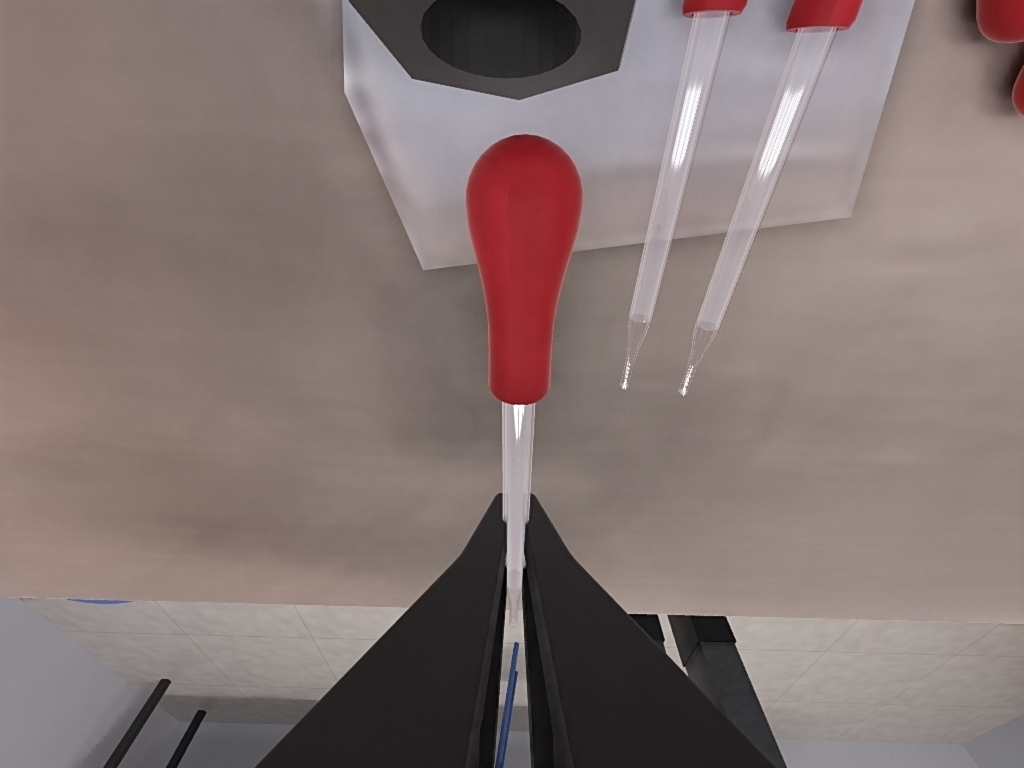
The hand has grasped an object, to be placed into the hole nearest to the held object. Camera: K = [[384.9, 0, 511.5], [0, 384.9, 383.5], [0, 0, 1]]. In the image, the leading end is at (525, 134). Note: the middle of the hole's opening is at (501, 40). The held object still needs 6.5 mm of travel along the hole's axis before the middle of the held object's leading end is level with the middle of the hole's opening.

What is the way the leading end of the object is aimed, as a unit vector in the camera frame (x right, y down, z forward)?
[0.01, -0.83, -0.55]
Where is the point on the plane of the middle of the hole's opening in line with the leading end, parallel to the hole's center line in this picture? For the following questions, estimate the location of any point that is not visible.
(527, 70)
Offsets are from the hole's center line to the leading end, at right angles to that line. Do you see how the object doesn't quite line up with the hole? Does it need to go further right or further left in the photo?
It needs to go further left.
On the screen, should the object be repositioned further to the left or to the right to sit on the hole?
It should be repositioned further to the left.
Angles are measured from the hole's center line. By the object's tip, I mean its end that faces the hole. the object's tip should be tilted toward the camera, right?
no
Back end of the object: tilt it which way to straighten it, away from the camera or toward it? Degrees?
Toward the camera, 17°
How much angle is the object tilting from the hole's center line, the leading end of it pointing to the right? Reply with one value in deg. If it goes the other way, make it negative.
-1
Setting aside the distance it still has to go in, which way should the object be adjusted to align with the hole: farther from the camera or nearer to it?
Nearer
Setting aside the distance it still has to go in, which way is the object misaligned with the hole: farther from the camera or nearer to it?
Farther
